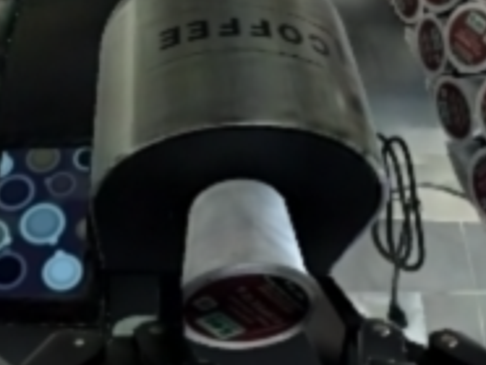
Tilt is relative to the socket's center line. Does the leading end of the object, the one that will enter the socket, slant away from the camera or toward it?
away
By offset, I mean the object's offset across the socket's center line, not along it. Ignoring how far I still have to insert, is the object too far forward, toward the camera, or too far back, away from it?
It's too far forward.
